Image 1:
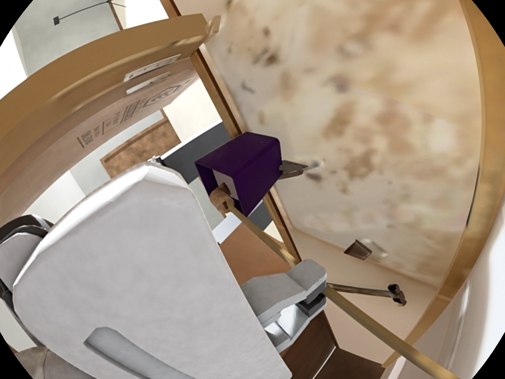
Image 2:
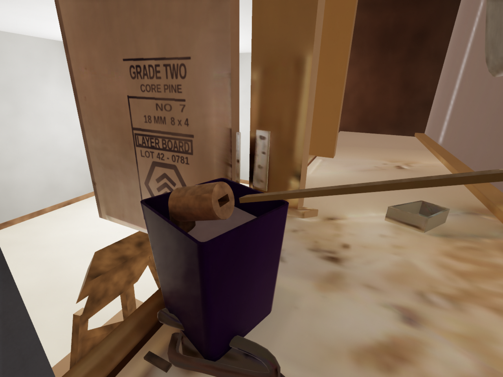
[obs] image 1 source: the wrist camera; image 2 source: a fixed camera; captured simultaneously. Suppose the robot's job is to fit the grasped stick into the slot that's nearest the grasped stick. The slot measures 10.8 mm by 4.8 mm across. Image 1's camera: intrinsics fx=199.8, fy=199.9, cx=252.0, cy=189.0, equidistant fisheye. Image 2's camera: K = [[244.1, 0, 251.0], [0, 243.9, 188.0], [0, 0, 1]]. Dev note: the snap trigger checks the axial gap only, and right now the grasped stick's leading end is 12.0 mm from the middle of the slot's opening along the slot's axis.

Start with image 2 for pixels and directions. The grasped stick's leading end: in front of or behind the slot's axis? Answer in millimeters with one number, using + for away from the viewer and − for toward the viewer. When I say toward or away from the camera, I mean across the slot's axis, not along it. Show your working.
Image 2: leading end at (243, 198), slot at (223, 200)
Image 1: leading end at (229, 206), slot at (225, 205)
Let g be the gap along the axis, d the offset away from image 2's camera, and s the offset downward in image 2
s ≈ 0.1 mm
In image 2 it looks 11.4 mm out along the axis: 0.8 g + 0.59 d = 11.4
In image 1 it looks 3.5 mm out along the axis: 0.47 g - 0.74 d + 0.48 s = 3.5
Solving: g = 12.0 mm, d = 3.0 mm
Answer: 3.0
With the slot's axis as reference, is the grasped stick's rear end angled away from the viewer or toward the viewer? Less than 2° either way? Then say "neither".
neither
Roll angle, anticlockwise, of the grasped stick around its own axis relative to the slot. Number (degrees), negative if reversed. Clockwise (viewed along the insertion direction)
-8
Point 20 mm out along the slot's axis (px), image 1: (232, 210)
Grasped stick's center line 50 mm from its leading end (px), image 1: (247, 223)
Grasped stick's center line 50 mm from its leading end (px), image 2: (330, 190)
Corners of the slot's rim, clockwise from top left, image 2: (217, 199), (227, 193), (229, 200), (219, 207)
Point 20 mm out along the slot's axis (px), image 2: (252, 197)
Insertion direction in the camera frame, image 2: [-0.86, 0.10, 0.50]
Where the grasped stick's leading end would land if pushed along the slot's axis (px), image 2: (226, 200)
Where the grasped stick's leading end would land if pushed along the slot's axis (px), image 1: (225, 203)
